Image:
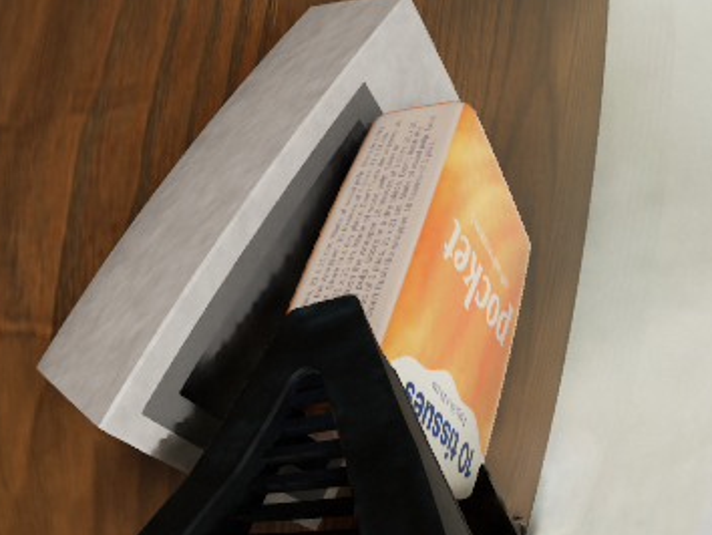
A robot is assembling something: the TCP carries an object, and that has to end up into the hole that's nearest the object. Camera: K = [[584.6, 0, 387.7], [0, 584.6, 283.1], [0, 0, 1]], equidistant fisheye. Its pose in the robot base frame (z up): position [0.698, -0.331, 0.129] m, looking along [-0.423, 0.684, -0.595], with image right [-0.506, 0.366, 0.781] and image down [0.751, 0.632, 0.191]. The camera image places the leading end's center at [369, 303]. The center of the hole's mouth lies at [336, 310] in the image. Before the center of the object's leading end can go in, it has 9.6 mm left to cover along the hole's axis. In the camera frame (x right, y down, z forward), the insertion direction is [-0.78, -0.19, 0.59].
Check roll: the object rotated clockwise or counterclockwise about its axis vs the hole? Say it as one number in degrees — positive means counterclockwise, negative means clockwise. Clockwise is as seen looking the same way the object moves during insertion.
0

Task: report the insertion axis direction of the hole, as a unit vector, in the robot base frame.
[0.00, 0.00, -1.00]

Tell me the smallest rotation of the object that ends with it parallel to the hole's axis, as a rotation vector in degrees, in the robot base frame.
[-2, 12, 0]

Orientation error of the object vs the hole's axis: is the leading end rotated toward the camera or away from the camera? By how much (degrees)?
Toward, 4°

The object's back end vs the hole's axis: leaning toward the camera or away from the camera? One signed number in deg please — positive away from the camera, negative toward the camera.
4

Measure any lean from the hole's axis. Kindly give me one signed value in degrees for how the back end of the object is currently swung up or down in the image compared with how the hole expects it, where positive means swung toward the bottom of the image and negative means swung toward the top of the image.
-11°

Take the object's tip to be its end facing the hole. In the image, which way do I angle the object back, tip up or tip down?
Tip up

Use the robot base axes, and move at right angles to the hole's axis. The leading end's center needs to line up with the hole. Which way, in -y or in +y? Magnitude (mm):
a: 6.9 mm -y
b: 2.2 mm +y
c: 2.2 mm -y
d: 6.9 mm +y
b

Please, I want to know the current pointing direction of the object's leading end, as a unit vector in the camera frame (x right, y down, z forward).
[-0.86, -0.01, 0.51]

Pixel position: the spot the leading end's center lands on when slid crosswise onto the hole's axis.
[366, 319]

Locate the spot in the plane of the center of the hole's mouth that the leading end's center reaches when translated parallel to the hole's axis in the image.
[339, 295]

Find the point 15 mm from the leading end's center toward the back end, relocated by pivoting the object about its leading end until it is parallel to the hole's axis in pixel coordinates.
[422, 318]

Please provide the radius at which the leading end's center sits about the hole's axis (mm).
3.7 mm
